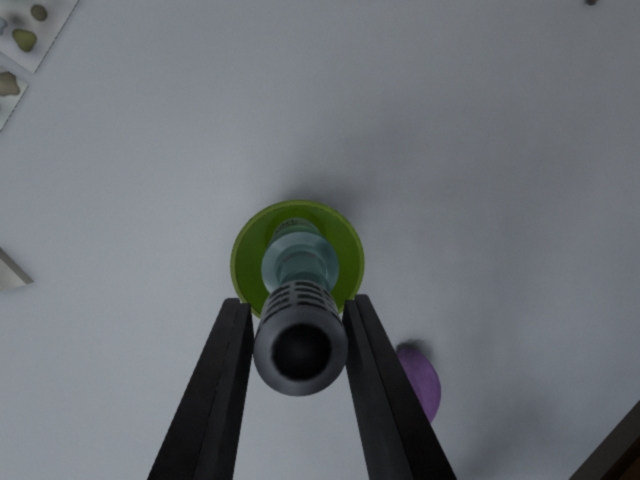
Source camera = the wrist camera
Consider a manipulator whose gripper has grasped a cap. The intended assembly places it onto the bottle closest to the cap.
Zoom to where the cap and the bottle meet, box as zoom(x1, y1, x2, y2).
zoom(230, 240, 370, 380)
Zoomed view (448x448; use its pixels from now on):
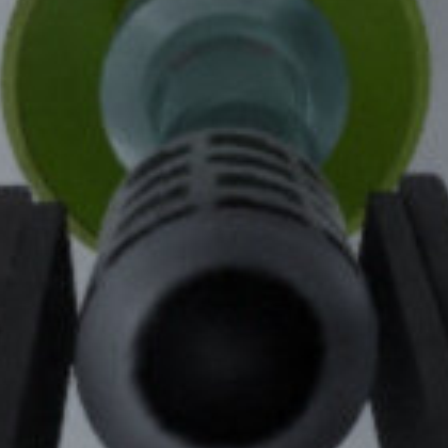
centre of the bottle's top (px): [238, 169]
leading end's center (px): [224, 247]
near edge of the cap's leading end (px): [209, 128]
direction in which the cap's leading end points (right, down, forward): [-0.11, -0.06, 0.99]
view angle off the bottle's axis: 23°
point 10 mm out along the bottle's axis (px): [244, 206]
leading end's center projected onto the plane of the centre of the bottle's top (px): [221, 216]
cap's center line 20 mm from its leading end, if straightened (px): [234, 362]
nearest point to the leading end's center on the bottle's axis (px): [242, 196]
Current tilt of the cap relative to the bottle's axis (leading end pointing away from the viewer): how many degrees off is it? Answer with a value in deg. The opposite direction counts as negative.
6
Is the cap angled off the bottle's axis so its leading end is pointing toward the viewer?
no
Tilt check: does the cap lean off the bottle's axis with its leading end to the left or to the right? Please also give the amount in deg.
0°
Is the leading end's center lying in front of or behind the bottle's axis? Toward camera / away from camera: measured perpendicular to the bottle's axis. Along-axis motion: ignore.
behind
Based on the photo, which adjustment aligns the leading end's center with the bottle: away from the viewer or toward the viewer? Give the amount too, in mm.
toward, 5.7 mm
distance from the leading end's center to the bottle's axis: 6.3 mm
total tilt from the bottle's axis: 6°
